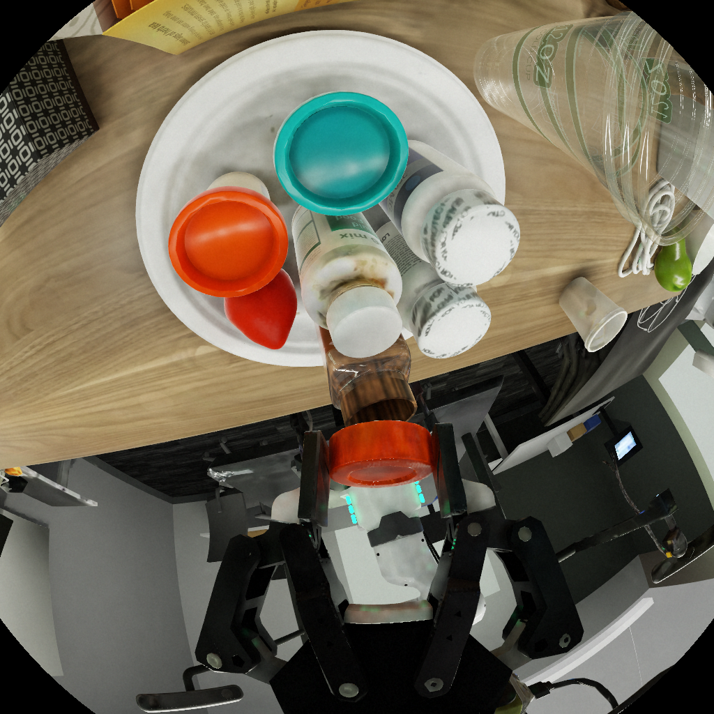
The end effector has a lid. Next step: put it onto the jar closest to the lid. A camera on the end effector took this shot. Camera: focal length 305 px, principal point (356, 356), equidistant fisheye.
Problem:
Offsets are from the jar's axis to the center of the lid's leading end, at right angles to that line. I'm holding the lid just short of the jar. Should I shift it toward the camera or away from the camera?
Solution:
I should shift it away from the camera.
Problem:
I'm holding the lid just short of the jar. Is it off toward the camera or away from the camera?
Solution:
It's off toward the camera.
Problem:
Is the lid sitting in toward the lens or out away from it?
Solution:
in
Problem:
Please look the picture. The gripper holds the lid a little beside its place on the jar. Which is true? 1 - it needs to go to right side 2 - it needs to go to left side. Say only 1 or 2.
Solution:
1
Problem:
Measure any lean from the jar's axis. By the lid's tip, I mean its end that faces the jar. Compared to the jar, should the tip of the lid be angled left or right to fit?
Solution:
Left.
